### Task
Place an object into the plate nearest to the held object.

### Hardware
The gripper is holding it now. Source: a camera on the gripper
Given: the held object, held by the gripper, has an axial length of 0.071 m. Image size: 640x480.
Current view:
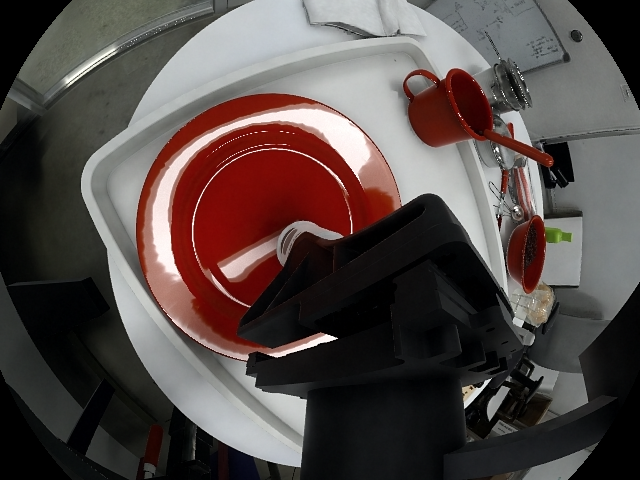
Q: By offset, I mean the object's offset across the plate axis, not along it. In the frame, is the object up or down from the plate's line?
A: It's down from the line in the frame.

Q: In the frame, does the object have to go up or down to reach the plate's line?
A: It has to go up in the frame.

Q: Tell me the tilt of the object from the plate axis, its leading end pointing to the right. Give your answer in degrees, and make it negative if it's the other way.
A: -6

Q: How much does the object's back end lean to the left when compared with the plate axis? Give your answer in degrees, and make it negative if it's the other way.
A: -6

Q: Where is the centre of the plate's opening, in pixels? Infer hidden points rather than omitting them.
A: [277, 239]

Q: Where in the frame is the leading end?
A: [302, 247]

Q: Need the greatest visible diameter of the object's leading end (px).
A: 54 px

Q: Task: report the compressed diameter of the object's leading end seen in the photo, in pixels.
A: 49 px

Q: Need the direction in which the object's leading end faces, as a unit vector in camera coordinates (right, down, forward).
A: [-0.42, -0.15, 0.89]

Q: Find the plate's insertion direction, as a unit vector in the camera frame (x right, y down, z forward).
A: [-0.33, -0.08, 0.94]

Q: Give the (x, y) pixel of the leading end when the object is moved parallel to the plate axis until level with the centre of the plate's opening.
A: [299, 246]
